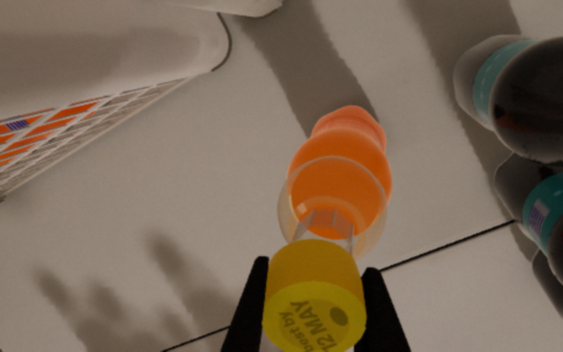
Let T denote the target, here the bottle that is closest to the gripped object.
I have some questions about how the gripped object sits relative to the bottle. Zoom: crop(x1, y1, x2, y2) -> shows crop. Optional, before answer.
crop(200, 120, 430, 350)
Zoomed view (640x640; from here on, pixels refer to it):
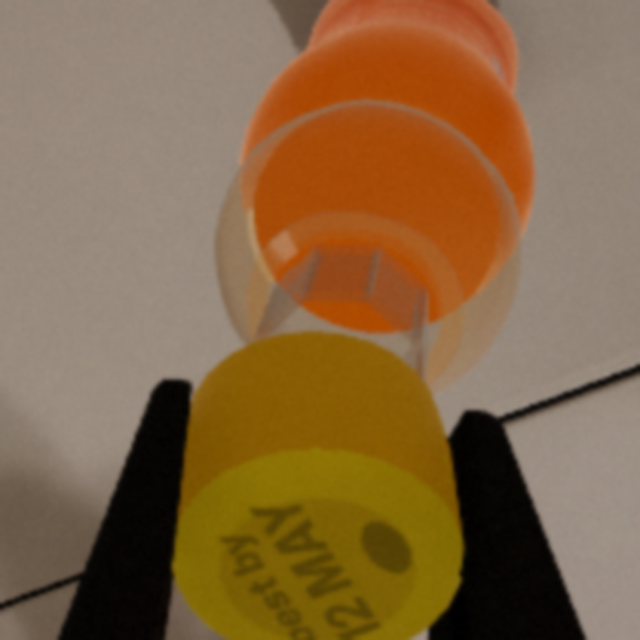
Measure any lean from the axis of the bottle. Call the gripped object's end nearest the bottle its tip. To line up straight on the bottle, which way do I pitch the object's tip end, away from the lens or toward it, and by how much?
Away from the lens, 6.4°
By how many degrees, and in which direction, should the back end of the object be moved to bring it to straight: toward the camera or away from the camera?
6.4°, toward the camera
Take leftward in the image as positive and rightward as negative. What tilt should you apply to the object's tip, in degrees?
-10.7°
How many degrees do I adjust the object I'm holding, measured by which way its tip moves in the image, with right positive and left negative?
10.7°
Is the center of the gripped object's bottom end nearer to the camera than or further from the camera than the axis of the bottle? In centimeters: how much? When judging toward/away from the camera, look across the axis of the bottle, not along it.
0.54 cm nearer
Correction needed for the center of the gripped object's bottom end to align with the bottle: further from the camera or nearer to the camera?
Further
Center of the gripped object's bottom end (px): x=312, y=436
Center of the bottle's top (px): x=338, y=367
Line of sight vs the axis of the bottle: 29.7°
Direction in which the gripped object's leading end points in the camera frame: [0.04, -0.45, 0.89]
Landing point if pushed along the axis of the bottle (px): x=339, y=329
